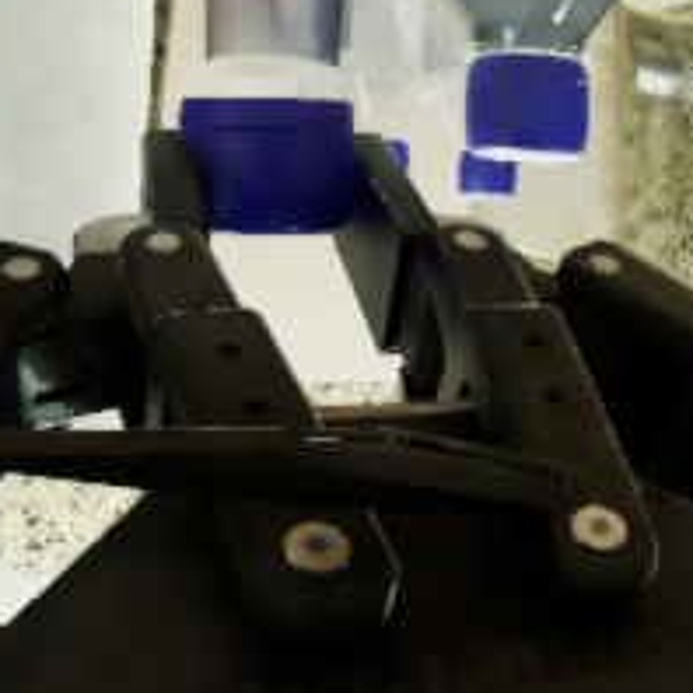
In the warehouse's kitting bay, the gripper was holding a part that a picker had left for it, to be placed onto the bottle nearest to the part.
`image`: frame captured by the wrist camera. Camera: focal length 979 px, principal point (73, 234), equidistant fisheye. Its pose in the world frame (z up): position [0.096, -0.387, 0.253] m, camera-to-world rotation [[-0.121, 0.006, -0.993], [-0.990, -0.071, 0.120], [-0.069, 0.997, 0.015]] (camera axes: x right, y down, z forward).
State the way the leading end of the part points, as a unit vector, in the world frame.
[0.12, 0.05, -0.99]

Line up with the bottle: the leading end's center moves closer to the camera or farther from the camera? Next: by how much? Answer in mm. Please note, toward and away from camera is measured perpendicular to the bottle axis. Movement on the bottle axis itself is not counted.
Hard to tell from this view: probably between 11.0 mm closer and 4.0 mm farther. A closer look or another angle would help.

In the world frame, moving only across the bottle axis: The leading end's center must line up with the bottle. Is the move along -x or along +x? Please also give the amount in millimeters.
Hard to tell from this view: probably between 5.0 mm -x and 10.0 mm +x. I'd look again from closer, or from another side.

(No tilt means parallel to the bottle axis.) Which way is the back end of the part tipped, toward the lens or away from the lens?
Away from the lens

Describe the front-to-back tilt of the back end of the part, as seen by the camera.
Leaning away from the camera

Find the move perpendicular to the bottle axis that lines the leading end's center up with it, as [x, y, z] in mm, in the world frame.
[-1.6, -0.7, 0.0]

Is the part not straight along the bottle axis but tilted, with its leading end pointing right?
No

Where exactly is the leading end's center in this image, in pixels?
(266, 98)

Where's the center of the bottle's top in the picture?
(271, 67)

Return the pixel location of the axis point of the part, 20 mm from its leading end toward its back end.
(264, 217)

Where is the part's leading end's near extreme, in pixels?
(267, 97)

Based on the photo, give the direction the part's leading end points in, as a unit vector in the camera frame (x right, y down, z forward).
[0.00, -0.99, -0.13]

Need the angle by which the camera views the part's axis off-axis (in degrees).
90°

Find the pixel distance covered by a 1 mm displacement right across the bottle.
5.9

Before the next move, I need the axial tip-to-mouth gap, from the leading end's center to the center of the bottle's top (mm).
5.6 mm

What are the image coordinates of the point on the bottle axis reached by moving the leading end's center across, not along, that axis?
(269, 100)

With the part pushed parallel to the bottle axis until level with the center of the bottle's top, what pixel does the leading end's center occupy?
(268, 65)
